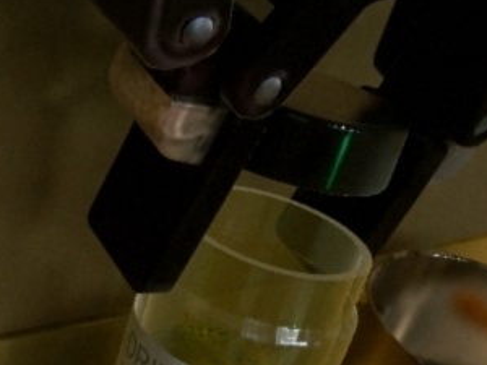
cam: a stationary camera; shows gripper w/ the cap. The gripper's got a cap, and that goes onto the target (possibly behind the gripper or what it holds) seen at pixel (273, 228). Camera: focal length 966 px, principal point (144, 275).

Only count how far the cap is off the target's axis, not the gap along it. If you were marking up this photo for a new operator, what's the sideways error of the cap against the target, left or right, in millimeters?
Left, 5.1 mm

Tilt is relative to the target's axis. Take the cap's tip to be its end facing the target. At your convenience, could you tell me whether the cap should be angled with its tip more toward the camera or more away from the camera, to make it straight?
Away

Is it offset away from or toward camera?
Away
